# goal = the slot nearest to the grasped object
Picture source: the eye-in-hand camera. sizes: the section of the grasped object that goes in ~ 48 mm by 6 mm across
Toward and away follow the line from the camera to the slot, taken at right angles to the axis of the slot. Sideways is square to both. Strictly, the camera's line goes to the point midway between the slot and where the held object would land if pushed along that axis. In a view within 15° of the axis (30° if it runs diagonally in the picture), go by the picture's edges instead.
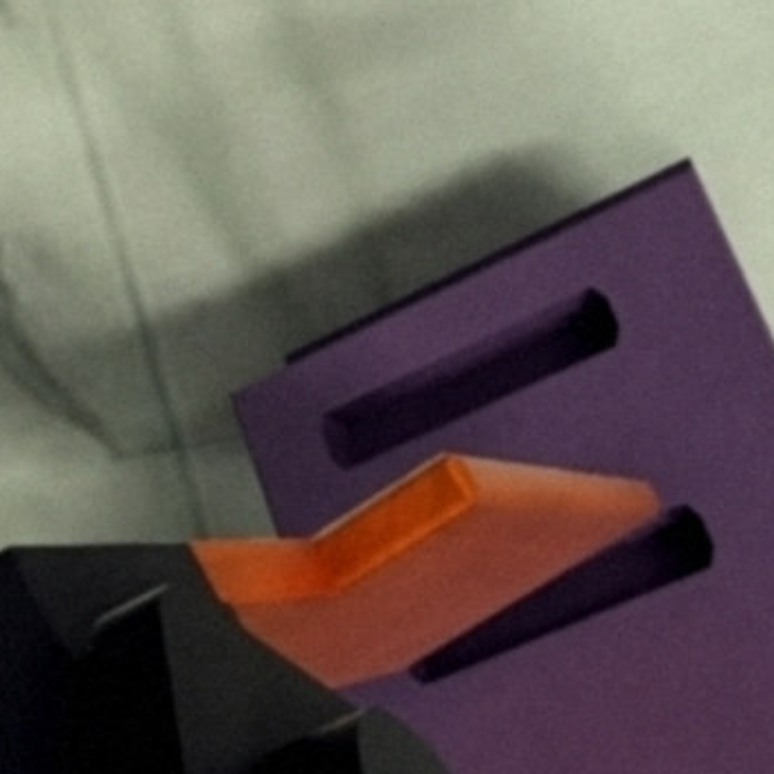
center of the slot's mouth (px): [550, 596]
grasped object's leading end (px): [516, 577]
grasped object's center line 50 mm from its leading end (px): [415, 589]
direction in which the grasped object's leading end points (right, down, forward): [0.36, 0.01, 0.93]
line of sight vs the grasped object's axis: 14.1 degrees
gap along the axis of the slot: 20.0 mm
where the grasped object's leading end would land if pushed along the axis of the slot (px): [549, 594]
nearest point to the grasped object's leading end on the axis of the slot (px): [518, 579]
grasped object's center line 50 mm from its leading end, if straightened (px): [409, 521]

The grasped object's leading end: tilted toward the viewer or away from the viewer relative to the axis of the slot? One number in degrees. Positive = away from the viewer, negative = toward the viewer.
5.2

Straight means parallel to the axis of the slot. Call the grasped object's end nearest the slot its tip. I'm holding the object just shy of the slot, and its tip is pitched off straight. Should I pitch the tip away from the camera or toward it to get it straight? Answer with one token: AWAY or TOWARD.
TOWARD

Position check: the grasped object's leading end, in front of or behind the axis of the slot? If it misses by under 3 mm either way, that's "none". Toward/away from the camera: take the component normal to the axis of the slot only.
none

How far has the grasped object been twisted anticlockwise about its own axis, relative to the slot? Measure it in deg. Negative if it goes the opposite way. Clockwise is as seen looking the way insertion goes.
7.7

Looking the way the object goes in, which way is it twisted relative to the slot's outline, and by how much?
Counterclockwise, 7.7°

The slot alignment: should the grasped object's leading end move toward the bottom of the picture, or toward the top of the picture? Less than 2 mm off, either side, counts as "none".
none
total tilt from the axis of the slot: 9.5 degrees
